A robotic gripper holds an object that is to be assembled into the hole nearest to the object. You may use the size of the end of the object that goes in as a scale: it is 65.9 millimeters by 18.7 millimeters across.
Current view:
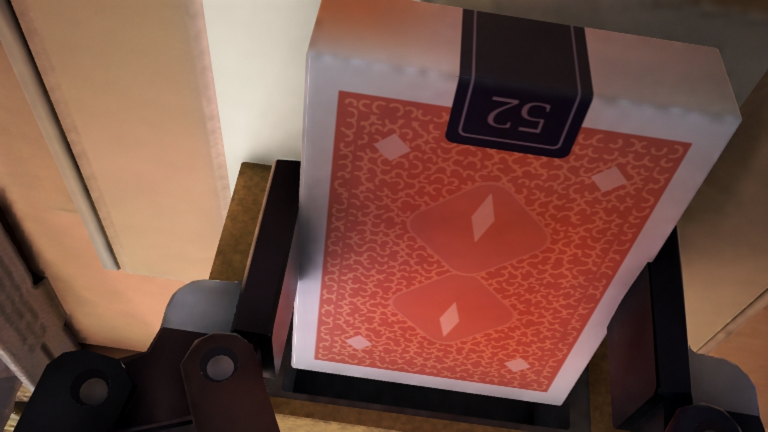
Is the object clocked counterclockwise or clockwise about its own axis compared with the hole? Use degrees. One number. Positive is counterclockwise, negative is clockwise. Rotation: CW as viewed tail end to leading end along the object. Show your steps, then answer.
Across its leading end, its midline runs from [297, 336] to [559, 374]
Matched to the hole, that would run from [297, 335] to [559, 375]
So it's rolled about 0°
Answer: 0
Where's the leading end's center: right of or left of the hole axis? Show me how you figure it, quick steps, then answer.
Leading end at [429, 355], hole at [429, 366]
Gap along the axis ≈ 2.5 mm
Pushed straight in, it lands at [427, 359]
Its miss has a component of 3.9 px left
Scale that way ≈ 4.04 px/mm
Offset = 3.9 / 4.04 = 1.0 mm
Answer: left
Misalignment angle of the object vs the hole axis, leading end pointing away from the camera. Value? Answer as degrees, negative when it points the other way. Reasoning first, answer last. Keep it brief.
If it were straight, the object would be seen about 25° from end-on
It's seen about 32° from end-on
Its tail end leans 32 - 25 = 7° away from the camera, so its leading end points toward the camera
Answer: -7
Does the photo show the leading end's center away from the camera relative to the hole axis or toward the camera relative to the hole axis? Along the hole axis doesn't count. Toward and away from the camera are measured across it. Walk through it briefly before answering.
Leading end at [429, 355], hole at [429, 366]
Gap along the axis ≈ 2.5 mm
Pushed straight in, it lands at [427, 359]
Its miss has a component of 5.9 px away from the camera
Scale that way ≈ 3.71 px/mm
Offset = 5.9 / 3.71 = 1.6 mm
Answer: away
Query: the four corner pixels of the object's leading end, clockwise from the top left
[303, 305], [557, 343], [562, 408], [290, 368]
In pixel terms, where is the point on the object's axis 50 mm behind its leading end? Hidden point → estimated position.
[468, 223]
